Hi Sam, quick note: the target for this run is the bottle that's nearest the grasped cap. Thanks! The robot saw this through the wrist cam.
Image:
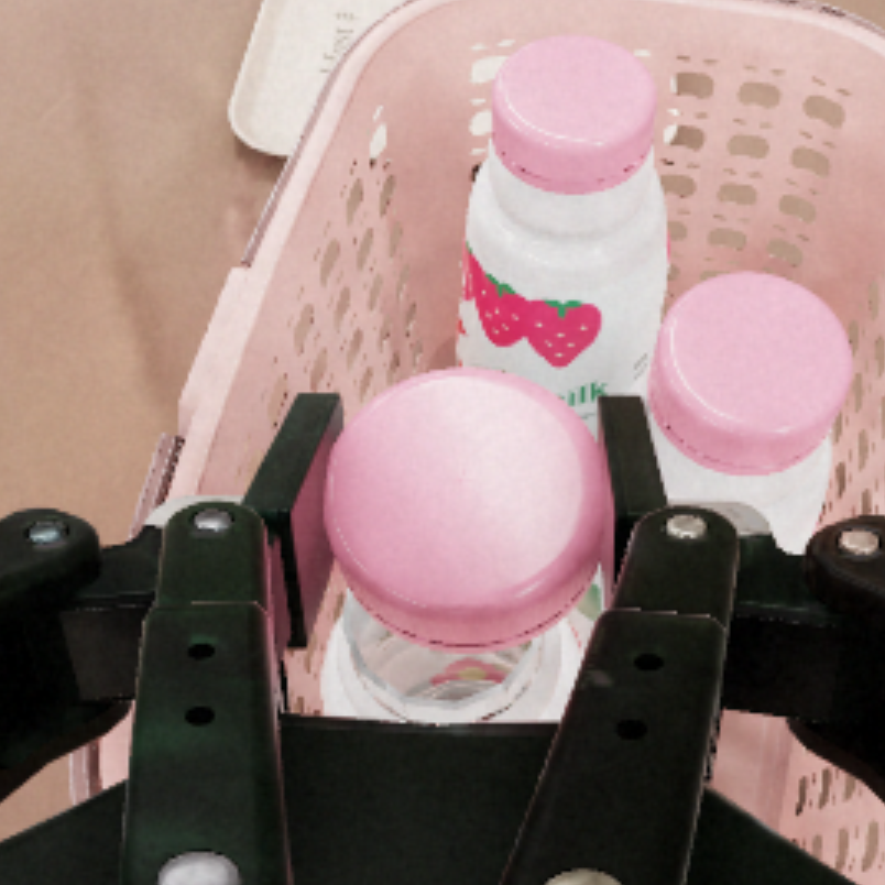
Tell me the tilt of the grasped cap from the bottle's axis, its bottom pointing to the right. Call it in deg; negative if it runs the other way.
1
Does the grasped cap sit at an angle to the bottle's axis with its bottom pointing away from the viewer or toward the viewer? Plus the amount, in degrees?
1° toward
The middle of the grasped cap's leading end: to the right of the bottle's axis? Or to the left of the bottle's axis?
right
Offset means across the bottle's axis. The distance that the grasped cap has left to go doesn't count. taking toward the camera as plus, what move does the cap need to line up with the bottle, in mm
+4.0 mm
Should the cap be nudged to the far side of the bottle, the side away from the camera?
No
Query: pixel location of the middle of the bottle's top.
(442, 614)
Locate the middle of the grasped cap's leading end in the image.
(469, 527)
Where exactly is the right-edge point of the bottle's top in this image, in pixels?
(543, 601)
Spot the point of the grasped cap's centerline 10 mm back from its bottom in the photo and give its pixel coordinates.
(465, 500)
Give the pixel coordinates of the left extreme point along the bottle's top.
(341, 624)
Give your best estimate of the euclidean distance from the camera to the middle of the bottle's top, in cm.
19.0 cm
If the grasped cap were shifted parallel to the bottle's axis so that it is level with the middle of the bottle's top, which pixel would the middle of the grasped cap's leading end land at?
(474, 589)
